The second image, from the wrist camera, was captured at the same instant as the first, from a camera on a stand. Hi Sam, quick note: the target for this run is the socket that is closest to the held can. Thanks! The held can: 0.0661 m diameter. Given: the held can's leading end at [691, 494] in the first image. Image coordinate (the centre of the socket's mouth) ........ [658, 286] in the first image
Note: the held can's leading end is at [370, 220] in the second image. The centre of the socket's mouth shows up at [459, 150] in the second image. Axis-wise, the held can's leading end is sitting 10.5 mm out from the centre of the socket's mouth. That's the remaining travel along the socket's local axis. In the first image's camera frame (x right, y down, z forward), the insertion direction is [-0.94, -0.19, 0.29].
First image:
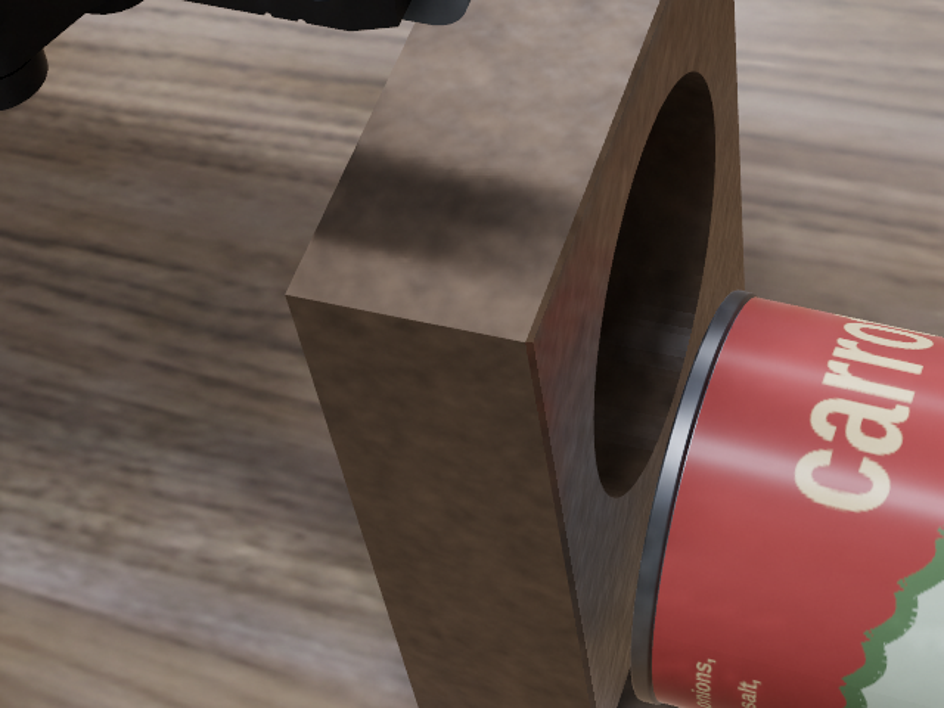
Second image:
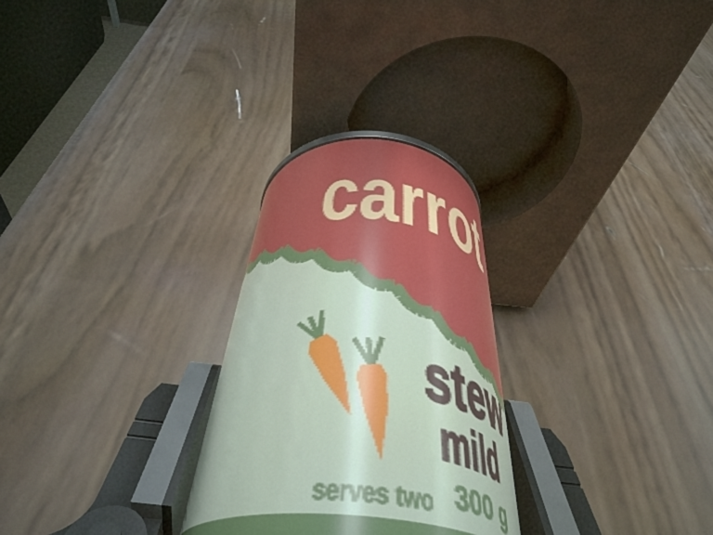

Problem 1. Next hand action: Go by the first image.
Shift the held can 31.0 mm up in the image and 5.6 mm closer to the camera. Then guide it straight in.
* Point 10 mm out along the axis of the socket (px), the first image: [721, 298]
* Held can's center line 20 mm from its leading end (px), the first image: [816, 525]
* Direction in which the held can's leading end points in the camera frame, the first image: [-0.94, -0.22, 0.27]
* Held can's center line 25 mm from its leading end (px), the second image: [366, 284]
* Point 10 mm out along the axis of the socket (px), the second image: [462, 172]
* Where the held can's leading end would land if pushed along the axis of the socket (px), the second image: [370, 197]
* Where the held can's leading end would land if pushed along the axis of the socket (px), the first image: [626, 480]
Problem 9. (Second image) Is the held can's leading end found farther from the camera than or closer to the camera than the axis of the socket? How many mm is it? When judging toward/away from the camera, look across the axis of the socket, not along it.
15.9 mm farther
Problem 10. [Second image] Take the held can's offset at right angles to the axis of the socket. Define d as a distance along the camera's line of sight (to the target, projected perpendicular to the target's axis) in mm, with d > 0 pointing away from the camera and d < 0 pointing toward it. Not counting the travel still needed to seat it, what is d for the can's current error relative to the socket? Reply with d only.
15.9
